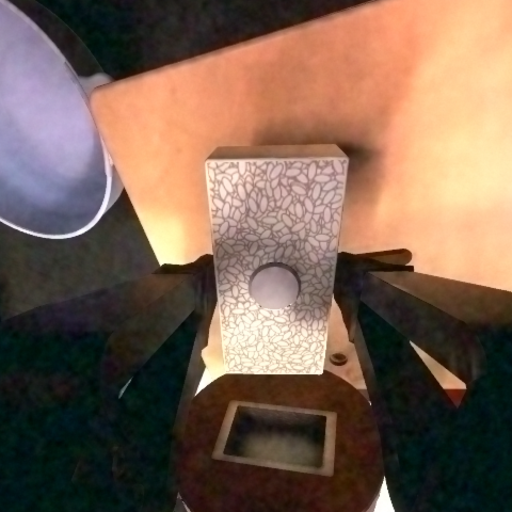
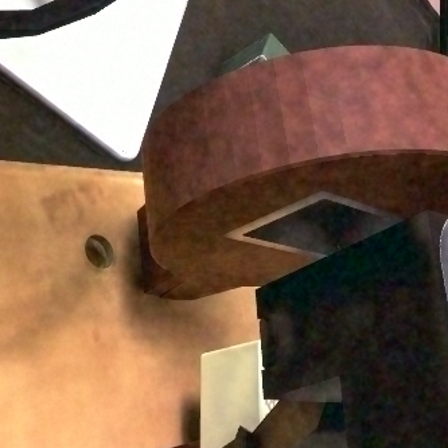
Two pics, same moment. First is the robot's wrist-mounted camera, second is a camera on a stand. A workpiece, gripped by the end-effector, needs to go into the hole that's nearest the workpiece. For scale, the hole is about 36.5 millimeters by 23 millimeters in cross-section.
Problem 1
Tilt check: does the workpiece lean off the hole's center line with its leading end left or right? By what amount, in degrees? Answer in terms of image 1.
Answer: 4° left

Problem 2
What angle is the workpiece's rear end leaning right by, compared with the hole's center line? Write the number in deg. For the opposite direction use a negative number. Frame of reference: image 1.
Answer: +4

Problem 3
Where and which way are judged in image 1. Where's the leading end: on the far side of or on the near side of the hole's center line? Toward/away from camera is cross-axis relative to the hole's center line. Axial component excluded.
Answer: far side

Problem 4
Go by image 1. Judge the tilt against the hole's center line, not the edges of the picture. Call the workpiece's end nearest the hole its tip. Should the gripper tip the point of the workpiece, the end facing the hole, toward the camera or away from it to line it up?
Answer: Away from it

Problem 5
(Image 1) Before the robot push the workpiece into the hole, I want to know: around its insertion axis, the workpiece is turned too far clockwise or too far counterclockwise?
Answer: Too far counterclockwise

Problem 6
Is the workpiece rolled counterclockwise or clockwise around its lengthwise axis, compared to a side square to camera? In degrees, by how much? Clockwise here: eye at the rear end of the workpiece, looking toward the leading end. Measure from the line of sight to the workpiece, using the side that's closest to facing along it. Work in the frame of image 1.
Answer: 1° counterclockwise

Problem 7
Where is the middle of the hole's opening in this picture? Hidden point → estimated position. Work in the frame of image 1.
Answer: (276, 434)

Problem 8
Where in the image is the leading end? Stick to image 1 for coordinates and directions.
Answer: (273, 356)

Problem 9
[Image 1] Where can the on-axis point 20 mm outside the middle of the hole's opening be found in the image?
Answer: (274, 400)

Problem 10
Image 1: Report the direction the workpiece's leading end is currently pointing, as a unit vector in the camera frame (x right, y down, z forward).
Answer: [0.01, 0.81, 0.58]

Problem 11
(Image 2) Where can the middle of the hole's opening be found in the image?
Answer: (333, 231)

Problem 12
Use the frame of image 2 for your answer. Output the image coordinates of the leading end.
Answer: (290, 351)

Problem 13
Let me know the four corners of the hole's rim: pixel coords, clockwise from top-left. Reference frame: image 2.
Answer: (240, 235), (324, 198), (419, 228), (340, 258)

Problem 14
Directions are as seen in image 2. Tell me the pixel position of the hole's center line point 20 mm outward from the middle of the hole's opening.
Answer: (349, 319)

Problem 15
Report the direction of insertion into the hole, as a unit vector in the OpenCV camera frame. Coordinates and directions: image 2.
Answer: [-0.15, -0.90, 0.40]

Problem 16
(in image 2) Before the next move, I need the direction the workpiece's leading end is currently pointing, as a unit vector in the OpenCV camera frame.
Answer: [-0.04, -0.93, 0.36]

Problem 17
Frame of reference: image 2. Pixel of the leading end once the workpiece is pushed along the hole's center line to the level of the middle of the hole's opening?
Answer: (277, 261)

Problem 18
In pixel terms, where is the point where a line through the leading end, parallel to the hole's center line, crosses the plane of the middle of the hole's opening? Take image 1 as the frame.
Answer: (275, 393)

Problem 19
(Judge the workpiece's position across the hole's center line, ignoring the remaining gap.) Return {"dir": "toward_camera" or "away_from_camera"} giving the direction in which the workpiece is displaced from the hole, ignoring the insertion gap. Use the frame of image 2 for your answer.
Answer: {"dir": "away_from_camera"}

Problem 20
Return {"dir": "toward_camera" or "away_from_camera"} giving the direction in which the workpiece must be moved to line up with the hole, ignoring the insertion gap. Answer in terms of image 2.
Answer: {"dir": "toward_camera"}

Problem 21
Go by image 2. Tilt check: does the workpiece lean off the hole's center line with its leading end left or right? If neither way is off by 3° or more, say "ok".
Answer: right

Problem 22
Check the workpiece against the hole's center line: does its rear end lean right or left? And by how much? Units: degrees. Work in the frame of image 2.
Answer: 7° left
